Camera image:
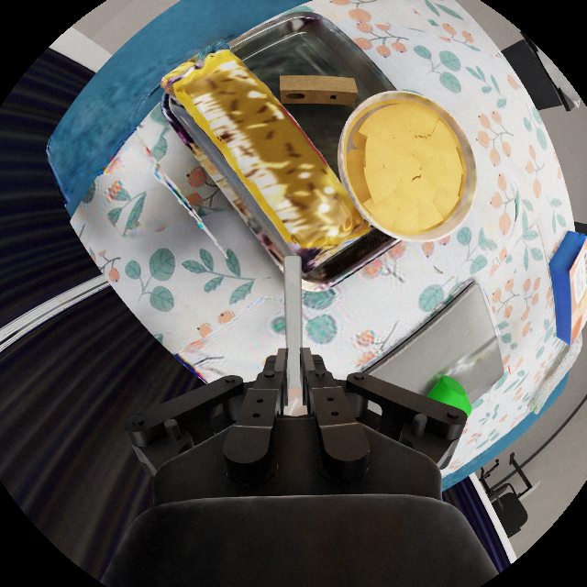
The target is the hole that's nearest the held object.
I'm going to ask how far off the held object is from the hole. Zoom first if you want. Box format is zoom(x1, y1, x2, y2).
zoom(150, 50, 440, 340)
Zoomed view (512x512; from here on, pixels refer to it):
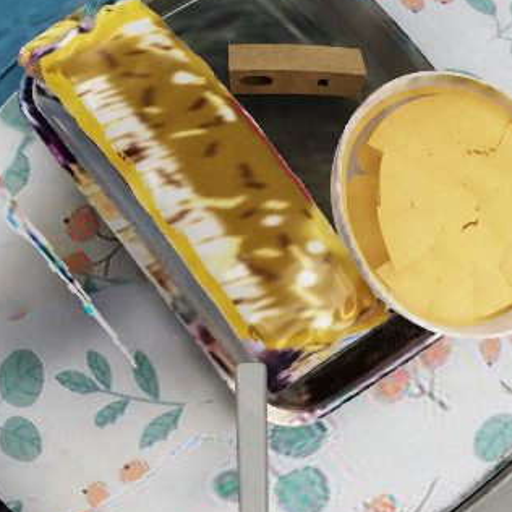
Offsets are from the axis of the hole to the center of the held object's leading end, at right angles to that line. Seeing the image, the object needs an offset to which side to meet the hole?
The right
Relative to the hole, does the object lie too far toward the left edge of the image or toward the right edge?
It lies too far toward the left edge.
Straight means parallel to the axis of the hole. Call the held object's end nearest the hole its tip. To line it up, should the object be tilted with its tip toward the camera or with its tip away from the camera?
Tilt it 6.0° with its tip toward the camera.
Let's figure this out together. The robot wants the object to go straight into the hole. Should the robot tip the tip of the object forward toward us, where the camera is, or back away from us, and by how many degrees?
Forward toward us, 6.0 degrees.
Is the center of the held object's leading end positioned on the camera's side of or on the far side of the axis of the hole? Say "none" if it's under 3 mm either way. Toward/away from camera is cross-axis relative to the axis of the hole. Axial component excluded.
Far side
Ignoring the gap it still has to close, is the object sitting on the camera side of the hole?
No
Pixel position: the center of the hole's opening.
(256, 80)
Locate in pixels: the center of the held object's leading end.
(250, 361)
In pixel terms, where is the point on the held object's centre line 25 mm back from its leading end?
(251, 428)
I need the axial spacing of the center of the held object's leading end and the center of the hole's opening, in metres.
0.1314
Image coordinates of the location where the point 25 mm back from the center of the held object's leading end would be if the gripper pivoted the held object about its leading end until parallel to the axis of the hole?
(253, 428)
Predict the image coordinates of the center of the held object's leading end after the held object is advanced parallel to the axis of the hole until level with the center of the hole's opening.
(239, 90)
